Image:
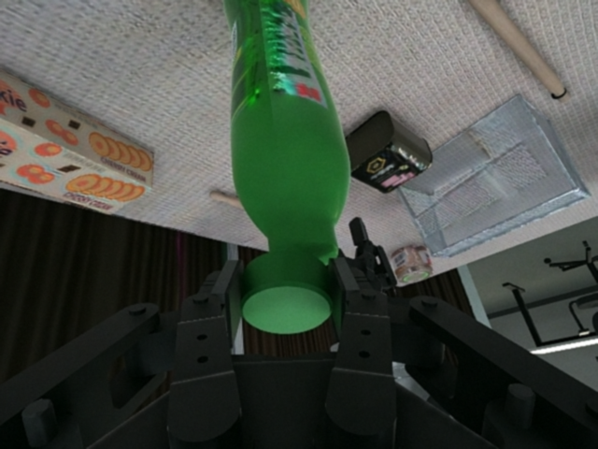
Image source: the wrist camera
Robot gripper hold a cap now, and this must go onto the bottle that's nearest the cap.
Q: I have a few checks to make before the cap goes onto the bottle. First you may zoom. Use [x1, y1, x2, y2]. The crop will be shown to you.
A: [170, 190, 360, 380]
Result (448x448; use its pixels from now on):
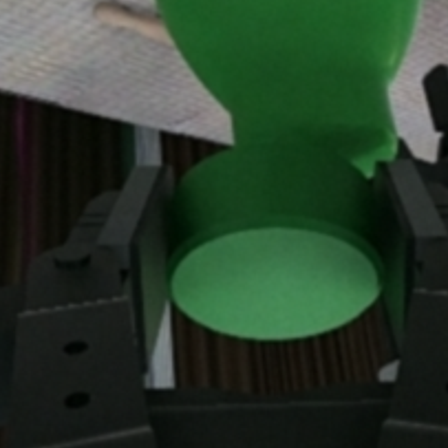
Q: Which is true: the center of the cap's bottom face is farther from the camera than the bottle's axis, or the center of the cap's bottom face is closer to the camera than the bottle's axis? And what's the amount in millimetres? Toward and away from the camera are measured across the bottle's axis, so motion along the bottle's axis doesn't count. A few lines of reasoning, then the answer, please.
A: Leading end at (274, 210), bottle at (318, 163)
Gap along the axis ≈ 10.0 mm
Pushed straight on, it lands at (268, 163)
Its miss has a component of 7.4 px closer to the camera
Scale that way ≈ 1.91 px/mm
Offset = 7.4 / 1.91 = 3.9 mm
=> closer, 3.9 mm
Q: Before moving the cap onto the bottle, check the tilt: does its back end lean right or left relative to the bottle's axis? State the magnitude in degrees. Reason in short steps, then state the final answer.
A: Leading end at (274, 210)
10 mm back along its center line: (274, 253)
If it were straight, that would be at (280, 259)
The difference has a component of 4.3 px left
At about 5.31 px/mm, that's 4.3 / 5.31 = 0.8 mm
Its back end leans asin(0.8 / 10) = 5° that way, so its leading end points right
=> left, 5 degrees
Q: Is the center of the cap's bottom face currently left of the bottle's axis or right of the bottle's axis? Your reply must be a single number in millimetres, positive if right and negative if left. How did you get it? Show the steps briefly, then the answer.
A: Leading end at (274, 210), bottle at (318, 163)
Gap along the axis ≈ 10.0 mm
Pushed straight on, it lands at (268, 163)
Its miss has a component of 49.6 px left
Scale that way ≈ 4.9 px/mm
Offset = 49.6 / 4.9 = 10.1 mm
=> -10.1
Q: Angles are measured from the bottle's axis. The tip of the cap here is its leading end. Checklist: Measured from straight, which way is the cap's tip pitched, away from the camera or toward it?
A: The tip is pitched 17° away from the camera.
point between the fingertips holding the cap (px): (274, 221)
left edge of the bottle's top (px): (238, 174)
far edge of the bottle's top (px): (320, 192)
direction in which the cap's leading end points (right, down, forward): [-0.03, -0.70, 0.72]
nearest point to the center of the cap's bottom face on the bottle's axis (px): (325, 209)
